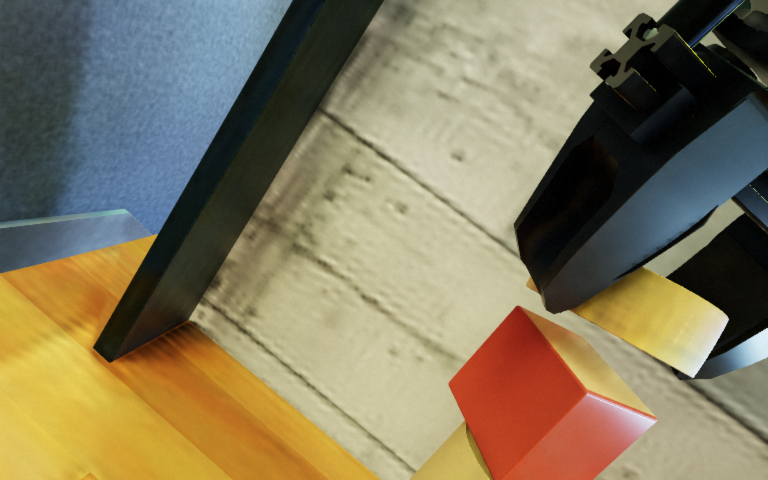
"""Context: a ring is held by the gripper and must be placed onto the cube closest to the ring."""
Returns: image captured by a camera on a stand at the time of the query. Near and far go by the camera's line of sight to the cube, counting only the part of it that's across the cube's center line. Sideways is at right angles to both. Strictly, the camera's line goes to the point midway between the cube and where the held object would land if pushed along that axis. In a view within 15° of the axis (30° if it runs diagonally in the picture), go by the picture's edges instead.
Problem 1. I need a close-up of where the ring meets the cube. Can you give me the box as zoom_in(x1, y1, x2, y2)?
zoom_in(438, 150, 768, 480)
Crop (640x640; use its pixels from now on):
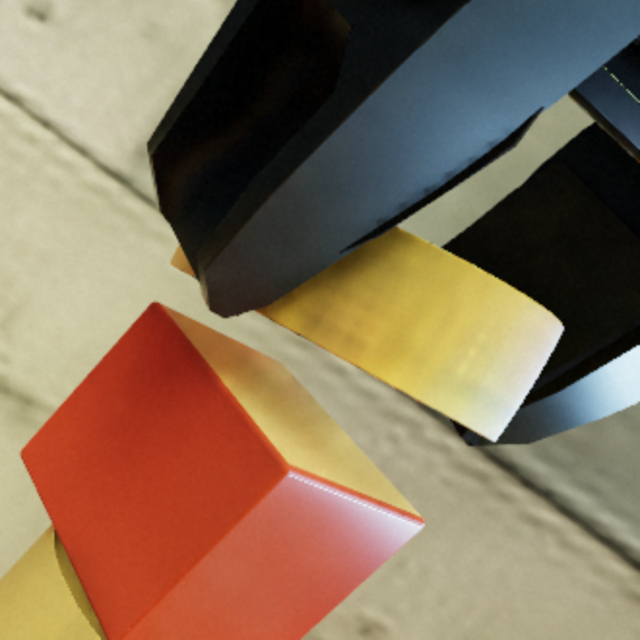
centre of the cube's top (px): (284, 405)
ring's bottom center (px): (317, 345)
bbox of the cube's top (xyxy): [152, 295, 431, 525]
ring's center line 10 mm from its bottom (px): (358, 276)
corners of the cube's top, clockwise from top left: (152, 295), (281, 360), (431, 525), (289, 467)
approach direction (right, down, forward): [-0.56, 0.77, 0.30]
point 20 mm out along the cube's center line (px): (400, 289)
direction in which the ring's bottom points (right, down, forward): [-0.48, 0.88, 0.06]
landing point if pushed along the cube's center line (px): (272, 391)
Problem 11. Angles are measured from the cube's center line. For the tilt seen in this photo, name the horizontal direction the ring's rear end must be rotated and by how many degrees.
Right, 13°
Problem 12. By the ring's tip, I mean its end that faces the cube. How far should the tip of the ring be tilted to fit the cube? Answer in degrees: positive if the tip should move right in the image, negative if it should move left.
-13°
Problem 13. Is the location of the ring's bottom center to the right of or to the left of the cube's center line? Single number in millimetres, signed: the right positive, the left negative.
-2.1
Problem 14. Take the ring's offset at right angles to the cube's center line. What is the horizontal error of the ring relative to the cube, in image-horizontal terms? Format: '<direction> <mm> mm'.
left 2.1 mm
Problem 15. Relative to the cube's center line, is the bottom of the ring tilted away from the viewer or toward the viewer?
toward
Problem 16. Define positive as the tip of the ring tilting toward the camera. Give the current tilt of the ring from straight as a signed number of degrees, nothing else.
9
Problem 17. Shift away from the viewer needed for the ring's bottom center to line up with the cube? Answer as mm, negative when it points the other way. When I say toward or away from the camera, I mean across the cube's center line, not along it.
-1.0
